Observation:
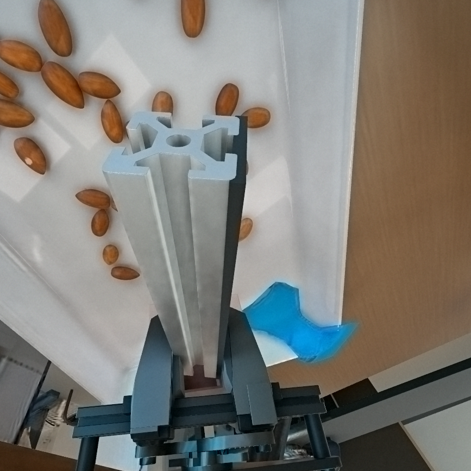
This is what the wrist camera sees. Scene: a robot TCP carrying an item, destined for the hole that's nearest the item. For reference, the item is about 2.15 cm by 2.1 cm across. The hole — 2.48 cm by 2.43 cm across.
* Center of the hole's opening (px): [196, 367]
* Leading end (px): [202, 357]
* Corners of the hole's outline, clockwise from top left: [174, 350], [213, 345], [220, 385], [176, 392]
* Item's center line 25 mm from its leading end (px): [201, 341]
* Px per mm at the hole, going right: 1.7
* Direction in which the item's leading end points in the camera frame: [-0.02, 0.59, 0.81]
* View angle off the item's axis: 16.4°
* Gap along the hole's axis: 15.0 mm
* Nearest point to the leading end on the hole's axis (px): [195, 357]
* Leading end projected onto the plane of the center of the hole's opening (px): [202, 366]
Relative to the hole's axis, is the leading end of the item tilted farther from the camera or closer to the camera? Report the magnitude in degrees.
4.4° farther
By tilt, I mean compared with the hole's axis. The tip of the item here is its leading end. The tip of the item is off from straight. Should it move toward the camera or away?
toward
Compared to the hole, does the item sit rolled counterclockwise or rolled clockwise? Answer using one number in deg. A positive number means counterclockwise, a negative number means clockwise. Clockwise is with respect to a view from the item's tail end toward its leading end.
-14.0
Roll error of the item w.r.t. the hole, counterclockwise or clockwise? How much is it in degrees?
14.0° clockwise
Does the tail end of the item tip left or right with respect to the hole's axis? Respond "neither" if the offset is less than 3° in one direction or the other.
neither
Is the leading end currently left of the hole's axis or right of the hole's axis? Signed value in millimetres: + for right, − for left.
3.9
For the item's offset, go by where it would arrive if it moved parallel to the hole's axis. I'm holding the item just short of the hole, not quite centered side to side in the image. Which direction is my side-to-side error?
Rightward.
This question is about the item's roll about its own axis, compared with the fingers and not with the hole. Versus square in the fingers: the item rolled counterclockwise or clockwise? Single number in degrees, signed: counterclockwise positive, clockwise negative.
-9.8
